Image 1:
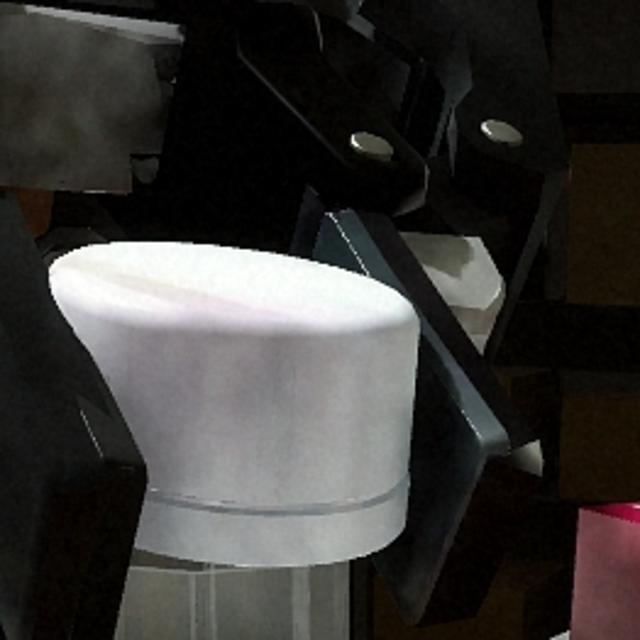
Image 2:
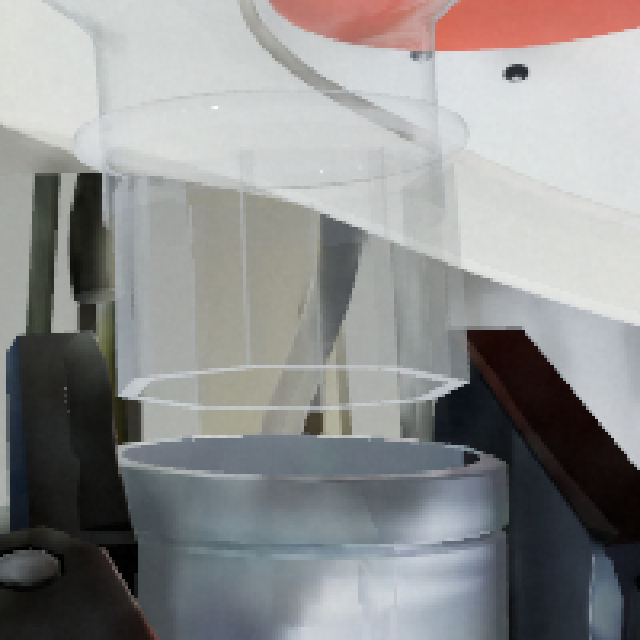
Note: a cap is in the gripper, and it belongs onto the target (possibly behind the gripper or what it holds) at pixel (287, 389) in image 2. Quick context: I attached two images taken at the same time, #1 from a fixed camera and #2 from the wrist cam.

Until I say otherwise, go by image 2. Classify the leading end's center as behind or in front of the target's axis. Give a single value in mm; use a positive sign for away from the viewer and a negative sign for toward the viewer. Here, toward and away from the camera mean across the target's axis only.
4

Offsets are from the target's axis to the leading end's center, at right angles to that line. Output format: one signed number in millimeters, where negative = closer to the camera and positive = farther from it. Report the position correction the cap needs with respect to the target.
-4
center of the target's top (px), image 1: (201, 544)
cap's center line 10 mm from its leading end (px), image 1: (234, 391)

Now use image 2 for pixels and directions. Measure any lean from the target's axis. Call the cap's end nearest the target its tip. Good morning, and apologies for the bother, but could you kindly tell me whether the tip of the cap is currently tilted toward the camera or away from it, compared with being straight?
Toward

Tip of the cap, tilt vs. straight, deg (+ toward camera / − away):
12°
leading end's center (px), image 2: (297, 454)
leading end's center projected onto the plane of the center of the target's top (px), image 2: (294, 395)
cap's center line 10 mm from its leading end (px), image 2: (299, 587)
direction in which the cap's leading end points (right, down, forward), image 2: [0.00, -1.00, 0.09]
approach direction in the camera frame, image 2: [0.00, -0.96, 0.29]
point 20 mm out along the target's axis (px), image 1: (195, 319)
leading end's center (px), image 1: (226, 501)
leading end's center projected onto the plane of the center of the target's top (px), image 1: (227, 550)

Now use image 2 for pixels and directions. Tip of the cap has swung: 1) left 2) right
2
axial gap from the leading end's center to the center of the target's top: 4 mm

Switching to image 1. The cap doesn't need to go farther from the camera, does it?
Yes, it does.

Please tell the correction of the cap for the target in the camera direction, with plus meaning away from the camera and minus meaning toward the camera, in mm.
+3 mm
